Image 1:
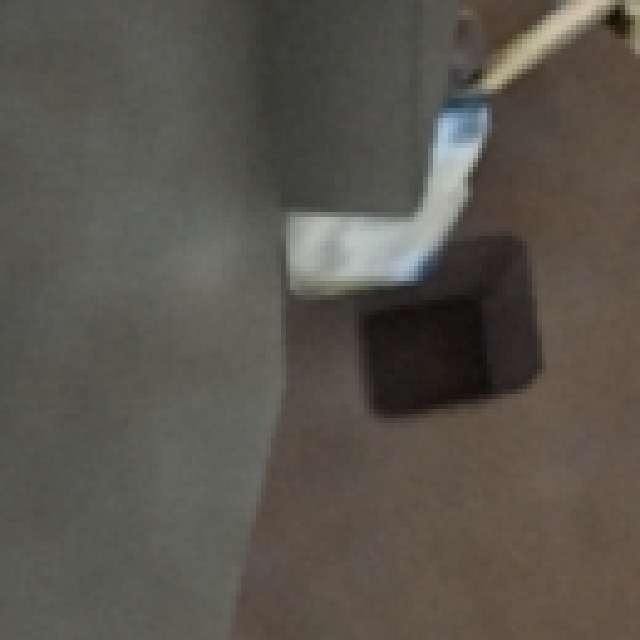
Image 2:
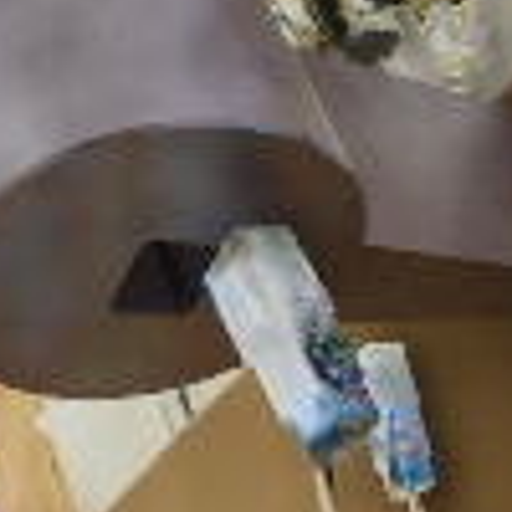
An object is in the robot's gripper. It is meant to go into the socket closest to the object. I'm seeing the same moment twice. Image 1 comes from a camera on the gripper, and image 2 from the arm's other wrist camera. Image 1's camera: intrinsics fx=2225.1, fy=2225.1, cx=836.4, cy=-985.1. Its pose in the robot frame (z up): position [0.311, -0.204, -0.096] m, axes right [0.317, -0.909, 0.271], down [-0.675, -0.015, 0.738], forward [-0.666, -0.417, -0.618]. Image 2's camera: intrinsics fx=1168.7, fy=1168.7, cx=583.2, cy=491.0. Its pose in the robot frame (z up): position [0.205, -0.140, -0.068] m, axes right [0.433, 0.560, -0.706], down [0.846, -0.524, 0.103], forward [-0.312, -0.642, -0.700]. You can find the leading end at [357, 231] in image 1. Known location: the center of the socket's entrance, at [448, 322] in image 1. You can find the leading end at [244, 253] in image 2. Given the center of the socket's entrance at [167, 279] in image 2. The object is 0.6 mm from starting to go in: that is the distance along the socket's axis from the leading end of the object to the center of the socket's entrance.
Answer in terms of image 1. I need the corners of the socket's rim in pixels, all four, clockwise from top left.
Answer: [350, 260], [525, 228], [547, 386], [366, 424]
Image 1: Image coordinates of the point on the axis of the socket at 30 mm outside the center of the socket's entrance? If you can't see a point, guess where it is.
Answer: [534, 202]
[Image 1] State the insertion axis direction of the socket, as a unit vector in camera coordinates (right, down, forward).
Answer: [-0.32, 0.67, 0.67]
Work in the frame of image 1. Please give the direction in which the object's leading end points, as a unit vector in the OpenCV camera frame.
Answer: [-0.27, 0.74, 0.61]
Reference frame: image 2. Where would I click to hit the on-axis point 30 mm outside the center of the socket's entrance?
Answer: [249, 479]
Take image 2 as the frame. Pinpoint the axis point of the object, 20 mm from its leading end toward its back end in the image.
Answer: [315, 377]
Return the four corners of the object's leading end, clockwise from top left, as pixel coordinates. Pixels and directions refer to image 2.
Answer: [230, 223], [291, 222], [256, 282], [196, 285]
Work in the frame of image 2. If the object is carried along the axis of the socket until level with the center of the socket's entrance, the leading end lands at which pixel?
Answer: [242, 250]
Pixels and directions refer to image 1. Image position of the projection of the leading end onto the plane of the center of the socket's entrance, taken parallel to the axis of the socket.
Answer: [356, 234]
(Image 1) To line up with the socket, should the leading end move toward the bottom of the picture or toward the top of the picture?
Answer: down
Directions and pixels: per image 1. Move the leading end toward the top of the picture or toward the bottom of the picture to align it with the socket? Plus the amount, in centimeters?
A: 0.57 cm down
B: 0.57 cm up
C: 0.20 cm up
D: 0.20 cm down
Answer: A
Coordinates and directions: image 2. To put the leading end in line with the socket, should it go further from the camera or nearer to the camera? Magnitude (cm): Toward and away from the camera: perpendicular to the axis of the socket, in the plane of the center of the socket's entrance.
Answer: 0.08 cm further
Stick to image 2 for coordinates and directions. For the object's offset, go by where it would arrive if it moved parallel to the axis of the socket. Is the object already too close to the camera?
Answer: Yes
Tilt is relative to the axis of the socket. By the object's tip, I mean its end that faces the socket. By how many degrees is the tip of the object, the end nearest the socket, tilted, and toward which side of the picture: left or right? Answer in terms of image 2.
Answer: 6° to the left
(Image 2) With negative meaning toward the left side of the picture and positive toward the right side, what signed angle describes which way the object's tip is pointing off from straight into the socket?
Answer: -6°
